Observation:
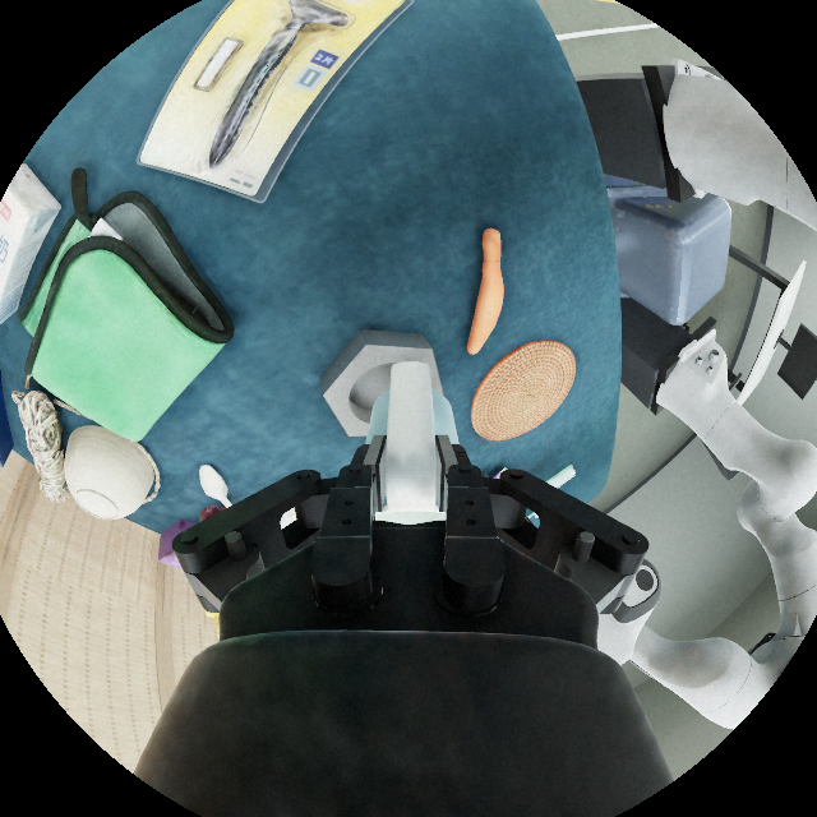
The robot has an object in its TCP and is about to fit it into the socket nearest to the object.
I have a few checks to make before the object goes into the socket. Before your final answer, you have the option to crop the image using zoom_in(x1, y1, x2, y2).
zoom_in(300, 300, 590, 590)
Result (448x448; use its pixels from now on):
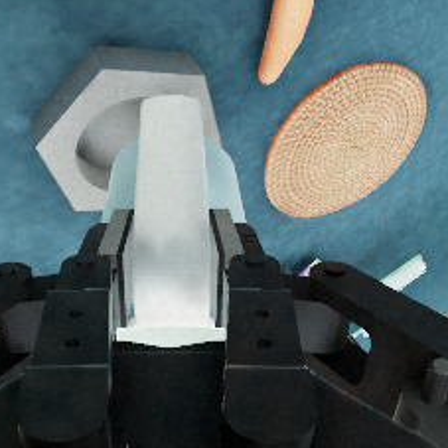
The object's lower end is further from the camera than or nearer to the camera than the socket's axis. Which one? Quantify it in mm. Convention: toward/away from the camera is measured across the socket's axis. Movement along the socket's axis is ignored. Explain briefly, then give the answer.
Leading end at (173, 173), socket at (135, 148)
Gap along the axis ≈ 25.2 mm
Pushed straight in, it lands at (159, 143)
Its miss has a component of 5.4 px further from the camera
Scale that way ≈ 1.31 px/mm
Offset = 5.4 / 1.31 = 4.1 mm
So: 4.1 mm further
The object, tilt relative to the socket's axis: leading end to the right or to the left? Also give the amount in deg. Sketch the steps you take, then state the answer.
Leading end at (173, 173)
50 mm back along its center line: (173, 253)
If it were straight, that would be at (207, 244)
The difference has a component of 35.0 px to the left
At about 2.17 px/mm, that's 35.0 / 2.17 = 16.1 mm
Its rear end leans asin(16.1 / 50) = 19° that way, so its leading end points to the right
So: 19° right
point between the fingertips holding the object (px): (171, 245)
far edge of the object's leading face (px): (188, 209)
